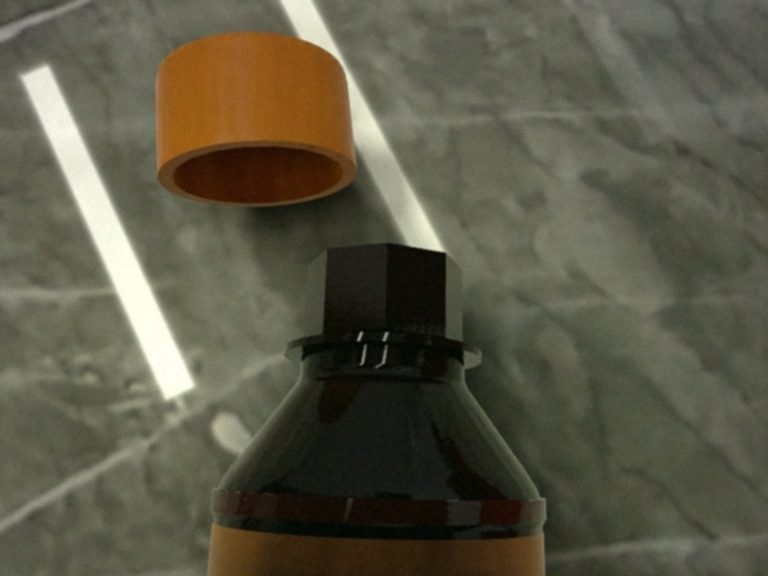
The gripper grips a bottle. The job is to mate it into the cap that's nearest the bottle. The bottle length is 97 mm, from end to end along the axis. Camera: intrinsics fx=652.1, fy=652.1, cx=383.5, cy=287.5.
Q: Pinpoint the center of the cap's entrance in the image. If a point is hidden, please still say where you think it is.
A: (260, 178)
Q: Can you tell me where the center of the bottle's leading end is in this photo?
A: (385, 266)
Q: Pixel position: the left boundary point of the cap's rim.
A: (173, 183)
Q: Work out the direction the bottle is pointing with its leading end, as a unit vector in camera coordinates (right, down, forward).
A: [0.03, -0.96, 0.27]
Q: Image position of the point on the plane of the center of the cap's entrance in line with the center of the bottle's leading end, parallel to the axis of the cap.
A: (377, 178)
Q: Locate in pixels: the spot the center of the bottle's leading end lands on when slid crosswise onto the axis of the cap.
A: (265, 270)
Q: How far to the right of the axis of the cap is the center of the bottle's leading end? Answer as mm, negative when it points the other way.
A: 17.3
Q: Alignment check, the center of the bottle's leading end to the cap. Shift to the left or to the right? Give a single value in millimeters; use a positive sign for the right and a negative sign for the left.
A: -17.3
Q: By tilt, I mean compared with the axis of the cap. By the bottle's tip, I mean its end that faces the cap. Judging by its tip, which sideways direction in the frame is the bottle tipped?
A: Right
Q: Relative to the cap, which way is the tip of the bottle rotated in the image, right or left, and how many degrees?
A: Right, 7.3 degrees
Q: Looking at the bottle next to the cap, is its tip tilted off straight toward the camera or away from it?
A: Its tip is tilted off away from the camera.
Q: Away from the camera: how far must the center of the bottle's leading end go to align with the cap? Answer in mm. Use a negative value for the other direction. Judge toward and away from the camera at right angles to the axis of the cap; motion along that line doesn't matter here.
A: -3.7
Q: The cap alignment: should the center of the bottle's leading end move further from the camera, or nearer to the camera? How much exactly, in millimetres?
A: Nearer, 3.7 mm
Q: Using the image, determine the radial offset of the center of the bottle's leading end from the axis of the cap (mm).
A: 17.7 mm
